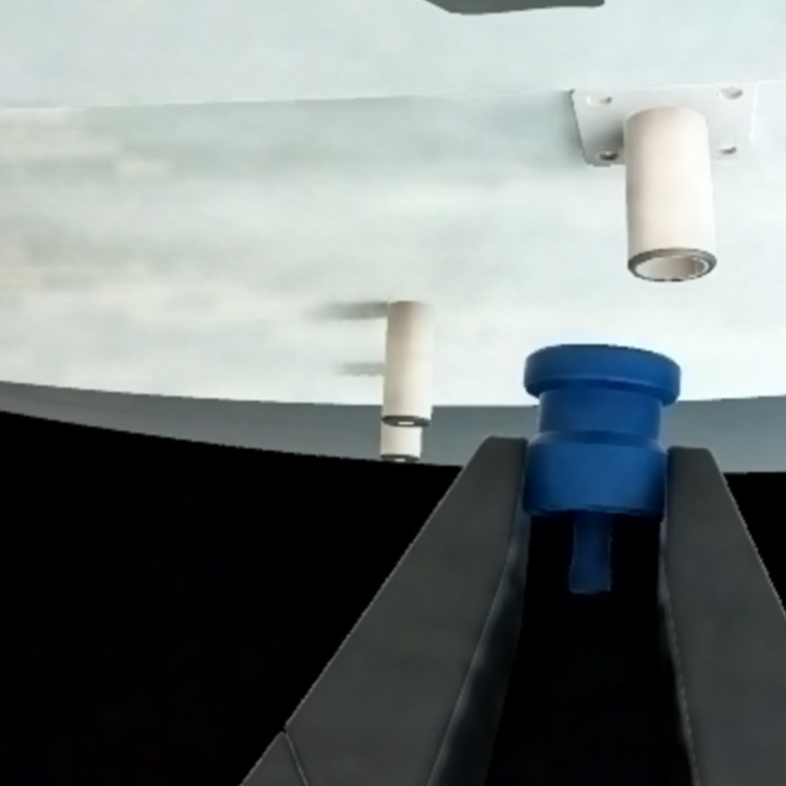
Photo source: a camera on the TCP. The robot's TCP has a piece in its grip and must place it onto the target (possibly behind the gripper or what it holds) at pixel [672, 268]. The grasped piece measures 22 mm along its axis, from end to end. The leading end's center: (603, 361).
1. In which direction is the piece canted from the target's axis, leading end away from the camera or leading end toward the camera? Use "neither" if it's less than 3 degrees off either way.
neither
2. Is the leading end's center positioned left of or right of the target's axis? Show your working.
Leading end at (603, 361), target at (672, 268)
Gap along the axis ≈ 8.0 mm
Pushed straight on, it lands at (601, 282)
Its miss has a component of 70.8 px left
Scale that way ≈ 10.53 px/mm
Offset = 70.8 / 10.53 = 6.7 mm
So: left
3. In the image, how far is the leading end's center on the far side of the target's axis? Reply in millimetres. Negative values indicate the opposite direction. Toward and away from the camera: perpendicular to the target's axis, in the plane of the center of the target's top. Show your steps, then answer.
Leading end at (603, 361), target at (672, 268)
Gap along the axis ≈ 8.0 mm
Pushed straight on, it lands at (601, 282)
Its miss has a component of 11.5 px away from the camera
Scale that way ≈ 3.36 px/mm
Offset = 11.5 / 3.36 = 3.4 mm
So: 3.4
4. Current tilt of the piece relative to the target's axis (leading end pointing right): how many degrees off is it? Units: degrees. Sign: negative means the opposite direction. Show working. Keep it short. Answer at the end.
Leading end at (603, 361)
20 mm back along its center line: (590, 572)
If it were straight, that would be at (608, 573)
The difference has a component of 17.7 px left
At about 11.29 px/mm, that's 17.7 / 11.29 = 1.6 mm
Its rear end leans asin(1.6 / 20) = 5° that way, so its leading end points right
So: 5
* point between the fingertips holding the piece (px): (612, 456)
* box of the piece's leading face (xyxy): [525, 341, 681, 379]
